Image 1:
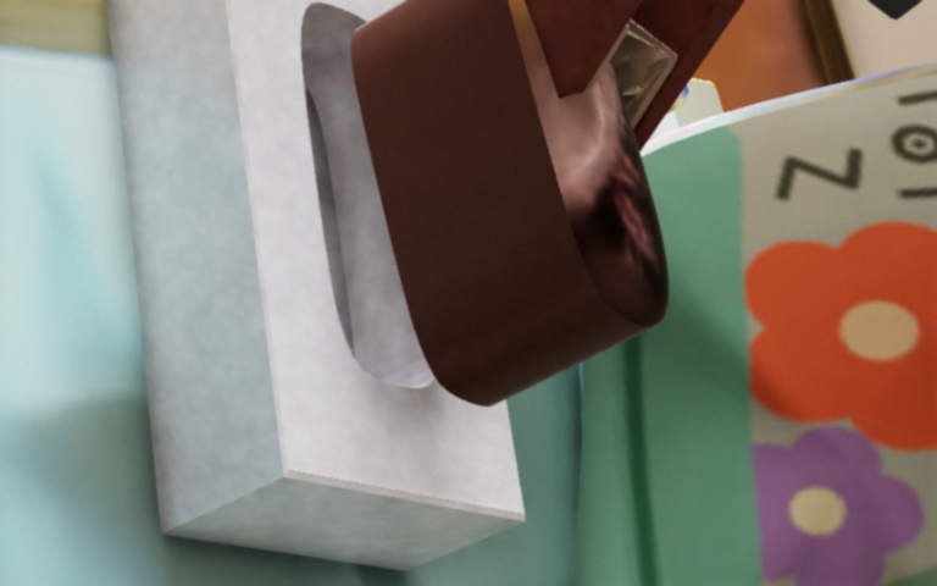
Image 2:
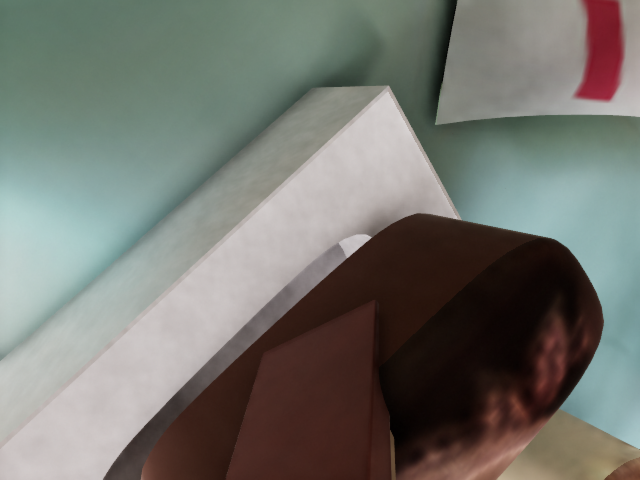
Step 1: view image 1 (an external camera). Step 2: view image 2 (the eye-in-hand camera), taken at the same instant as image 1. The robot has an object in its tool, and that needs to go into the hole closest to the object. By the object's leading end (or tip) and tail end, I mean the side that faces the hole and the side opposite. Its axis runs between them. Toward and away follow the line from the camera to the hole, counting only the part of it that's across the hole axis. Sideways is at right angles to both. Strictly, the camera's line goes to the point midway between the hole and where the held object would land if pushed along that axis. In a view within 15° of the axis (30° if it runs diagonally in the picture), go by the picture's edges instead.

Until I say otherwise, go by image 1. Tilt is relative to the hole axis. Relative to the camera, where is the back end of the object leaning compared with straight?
Away from the camera
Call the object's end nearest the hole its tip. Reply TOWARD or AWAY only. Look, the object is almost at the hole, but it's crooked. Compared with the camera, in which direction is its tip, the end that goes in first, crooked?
TOWARD
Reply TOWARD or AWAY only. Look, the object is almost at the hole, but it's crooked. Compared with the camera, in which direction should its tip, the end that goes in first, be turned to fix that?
AWAY
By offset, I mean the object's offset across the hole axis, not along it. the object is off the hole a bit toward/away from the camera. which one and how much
toward, 3 mm
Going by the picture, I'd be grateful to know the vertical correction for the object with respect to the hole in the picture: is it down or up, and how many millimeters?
Up, 9 mm
